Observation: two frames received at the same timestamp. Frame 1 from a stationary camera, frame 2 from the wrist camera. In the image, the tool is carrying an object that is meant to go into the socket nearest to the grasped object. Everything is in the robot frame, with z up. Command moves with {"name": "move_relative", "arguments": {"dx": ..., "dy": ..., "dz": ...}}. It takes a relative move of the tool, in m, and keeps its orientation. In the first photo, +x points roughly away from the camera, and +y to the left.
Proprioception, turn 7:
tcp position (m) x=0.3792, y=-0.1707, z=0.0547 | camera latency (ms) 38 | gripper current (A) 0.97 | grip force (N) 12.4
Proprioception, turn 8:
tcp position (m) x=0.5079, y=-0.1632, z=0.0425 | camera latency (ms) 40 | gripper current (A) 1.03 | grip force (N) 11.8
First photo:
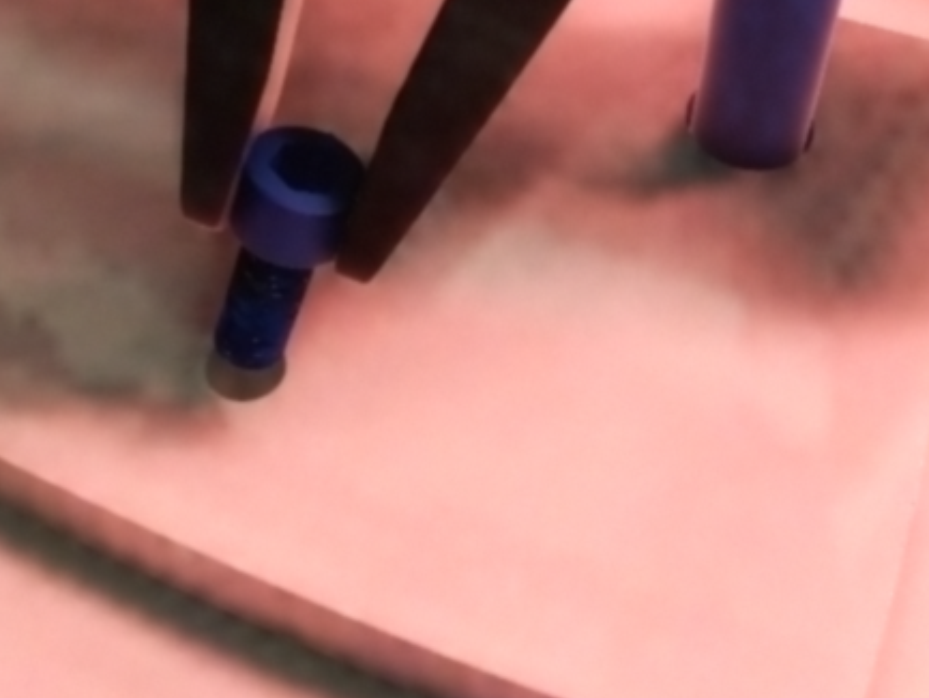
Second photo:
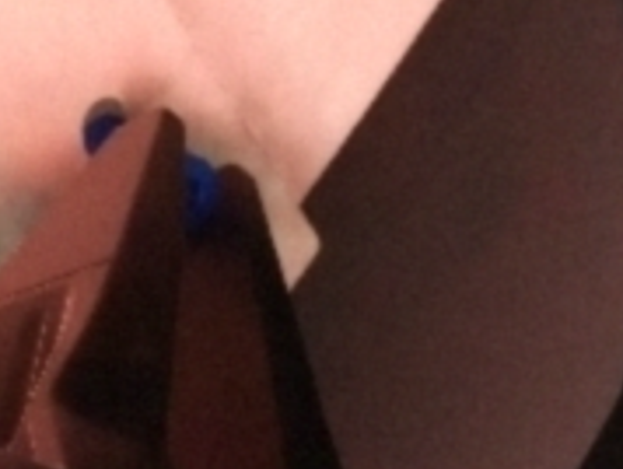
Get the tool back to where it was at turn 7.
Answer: {"name": "move_relative", "arguments": {"dx": -0.1287, "dy": -0.0075, "dz": 0.0122}}

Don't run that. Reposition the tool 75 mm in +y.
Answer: {"name": "move_relative", "arguments": {"dx": 0.0000, "dy": 0.0750, "dz": 0.0000}}
